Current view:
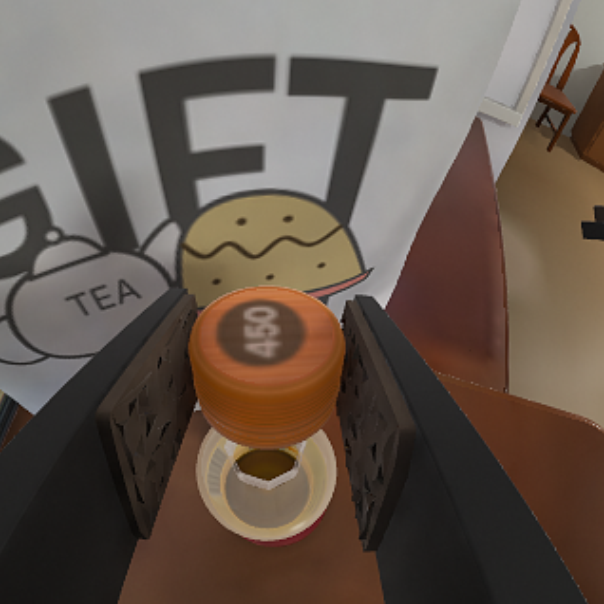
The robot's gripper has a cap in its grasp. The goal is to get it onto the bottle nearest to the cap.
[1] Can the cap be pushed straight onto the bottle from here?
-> Not yet. Tilt the cap's top 16° down in the image, pivoting on its bottom. Move the cap 5.1 mm down in the image. Then guide it straight on.
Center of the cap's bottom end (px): (267, 388)
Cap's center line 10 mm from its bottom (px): (267, 360)
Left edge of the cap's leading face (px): (199, 386)
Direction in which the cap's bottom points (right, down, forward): [-0.05, 0.69, 0.72]
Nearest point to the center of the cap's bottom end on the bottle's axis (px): (264, 409)
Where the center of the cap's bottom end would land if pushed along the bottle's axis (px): (267, 430)
